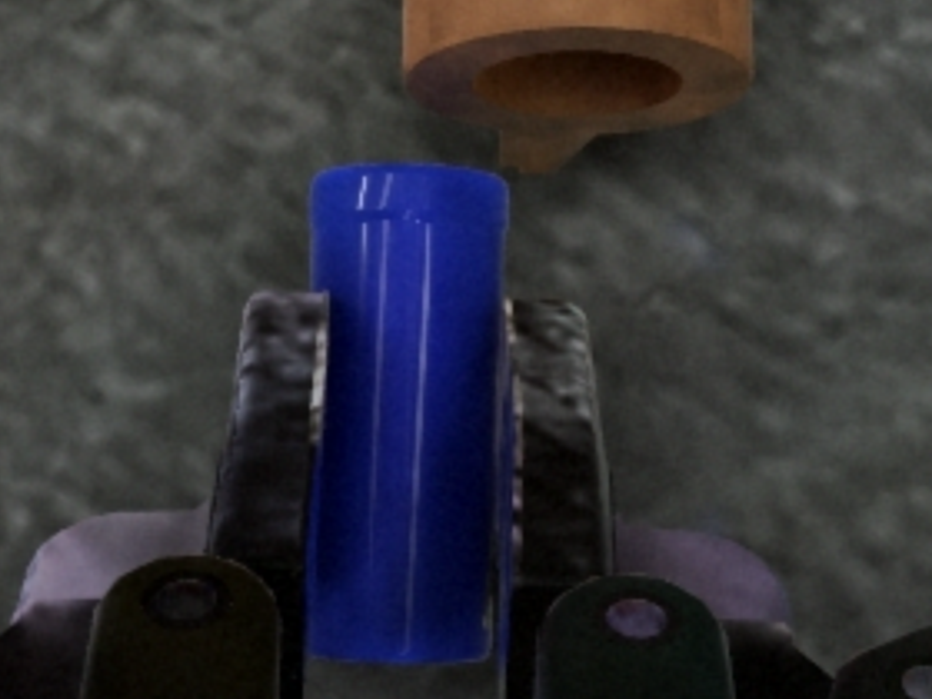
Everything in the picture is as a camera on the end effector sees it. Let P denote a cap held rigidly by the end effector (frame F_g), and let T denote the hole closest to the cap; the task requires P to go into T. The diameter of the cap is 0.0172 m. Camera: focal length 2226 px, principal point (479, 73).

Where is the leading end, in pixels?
(409, 176)

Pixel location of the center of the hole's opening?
(577, 84)

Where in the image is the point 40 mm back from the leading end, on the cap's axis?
(396, 653)

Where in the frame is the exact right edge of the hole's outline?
(683, 85)

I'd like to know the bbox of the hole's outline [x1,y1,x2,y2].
[472, 50, 682, 116]

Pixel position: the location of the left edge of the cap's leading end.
(310, 174)

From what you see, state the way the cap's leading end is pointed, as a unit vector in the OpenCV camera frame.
[0.02, -0.98, 0.20]

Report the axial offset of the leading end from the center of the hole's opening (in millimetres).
7.1 mm

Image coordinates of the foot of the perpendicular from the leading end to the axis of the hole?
(578, 164)

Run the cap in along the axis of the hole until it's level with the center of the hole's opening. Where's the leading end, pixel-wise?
(411, 99)

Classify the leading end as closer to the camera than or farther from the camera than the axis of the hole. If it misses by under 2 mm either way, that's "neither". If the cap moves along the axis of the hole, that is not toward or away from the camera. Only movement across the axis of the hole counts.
Farther

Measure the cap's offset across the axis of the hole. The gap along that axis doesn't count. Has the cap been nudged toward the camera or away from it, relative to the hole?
Away from it

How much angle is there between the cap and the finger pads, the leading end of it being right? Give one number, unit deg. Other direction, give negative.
-1

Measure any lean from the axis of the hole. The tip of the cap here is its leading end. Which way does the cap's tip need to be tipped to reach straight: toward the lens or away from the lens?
Away from the lens, by 7°.

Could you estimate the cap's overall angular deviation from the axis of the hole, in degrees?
7 deg
